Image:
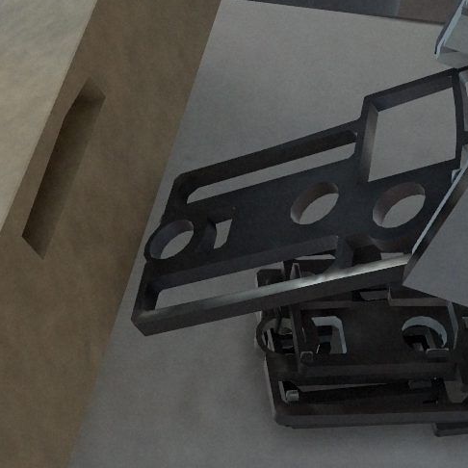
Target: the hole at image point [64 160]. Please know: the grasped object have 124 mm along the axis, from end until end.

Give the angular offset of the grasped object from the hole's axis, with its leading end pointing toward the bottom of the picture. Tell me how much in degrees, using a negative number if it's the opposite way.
2
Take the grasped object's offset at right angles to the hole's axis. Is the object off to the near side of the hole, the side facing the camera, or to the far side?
far
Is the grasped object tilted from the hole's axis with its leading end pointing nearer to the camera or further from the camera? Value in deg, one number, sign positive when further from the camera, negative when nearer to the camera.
0
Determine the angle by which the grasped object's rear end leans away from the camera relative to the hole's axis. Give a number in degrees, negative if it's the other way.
0
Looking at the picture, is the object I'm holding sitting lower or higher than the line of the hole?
lower
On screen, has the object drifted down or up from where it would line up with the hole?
Down
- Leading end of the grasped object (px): (148, 254)
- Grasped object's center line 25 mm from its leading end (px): (259, 225)
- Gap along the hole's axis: 2.6 mm
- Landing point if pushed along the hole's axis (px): (137, 257)
